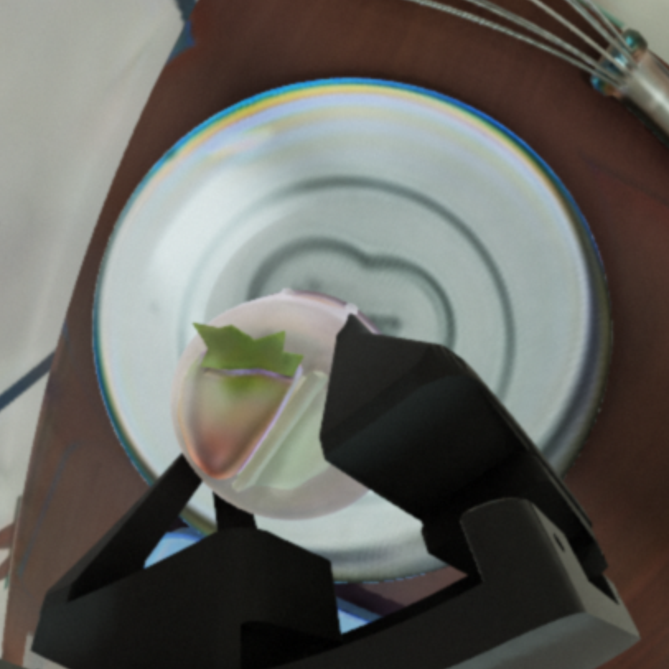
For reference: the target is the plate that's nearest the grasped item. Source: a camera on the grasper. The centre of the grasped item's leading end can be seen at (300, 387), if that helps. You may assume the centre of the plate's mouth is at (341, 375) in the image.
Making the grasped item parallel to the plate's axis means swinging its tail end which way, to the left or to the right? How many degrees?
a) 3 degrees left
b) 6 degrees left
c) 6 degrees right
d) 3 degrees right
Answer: d
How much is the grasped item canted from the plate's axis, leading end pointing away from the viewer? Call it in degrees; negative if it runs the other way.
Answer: 1
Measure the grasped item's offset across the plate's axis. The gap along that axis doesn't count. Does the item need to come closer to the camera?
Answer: Yes.
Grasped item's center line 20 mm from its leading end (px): (286, 408)
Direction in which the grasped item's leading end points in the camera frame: [0.28, -0.09, 0.96]
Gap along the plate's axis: 7.1 mm
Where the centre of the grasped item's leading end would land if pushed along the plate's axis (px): (304, 379)
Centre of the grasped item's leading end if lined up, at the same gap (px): (339, 382)
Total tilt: 3 degrees
